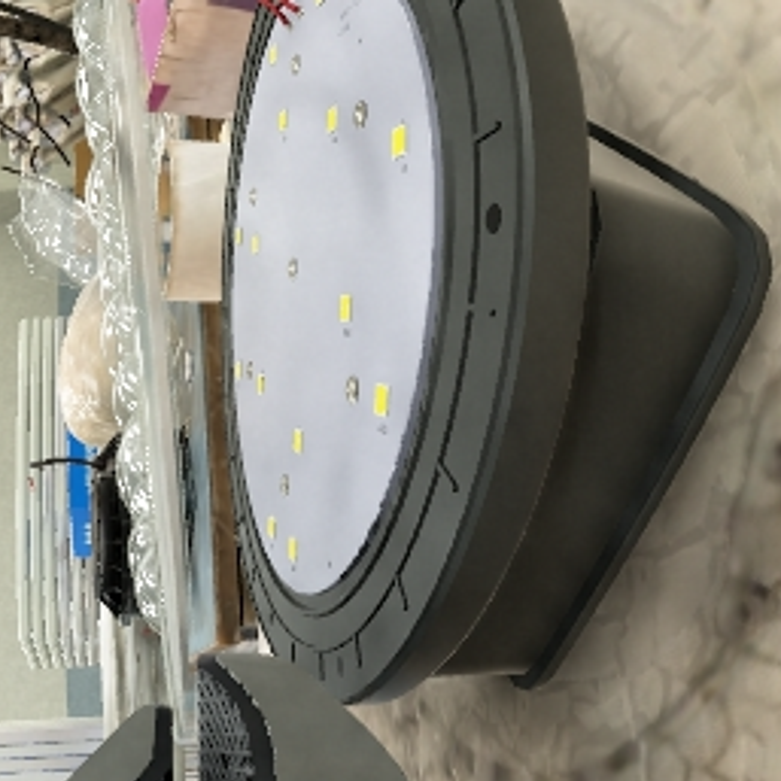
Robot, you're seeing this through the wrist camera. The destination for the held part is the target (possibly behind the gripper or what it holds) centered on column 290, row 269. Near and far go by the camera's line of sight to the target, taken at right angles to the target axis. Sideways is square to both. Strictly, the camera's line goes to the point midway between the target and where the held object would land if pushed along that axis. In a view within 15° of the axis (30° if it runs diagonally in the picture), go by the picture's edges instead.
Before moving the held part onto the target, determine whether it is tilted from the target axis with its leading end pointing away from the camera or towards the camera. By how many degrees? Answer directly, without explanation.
2.7 degrees towards
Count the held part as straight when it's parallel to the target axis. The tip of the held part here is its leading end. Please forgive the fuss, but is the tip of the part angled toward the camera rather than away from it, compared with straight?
Yes
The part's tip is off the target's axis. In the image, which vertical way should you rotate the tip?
Down
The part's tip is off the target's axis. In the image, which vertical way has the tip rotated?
Up
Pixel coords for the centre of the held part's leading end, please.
(143, 300)
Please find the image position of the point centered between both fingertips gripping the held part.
(187, 712)
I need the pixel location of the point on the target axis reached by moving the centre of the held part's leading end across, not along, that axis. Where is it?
(143, 264)
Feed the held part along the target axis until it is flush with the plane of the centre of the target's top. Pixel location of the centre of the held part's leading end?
(290, 304)
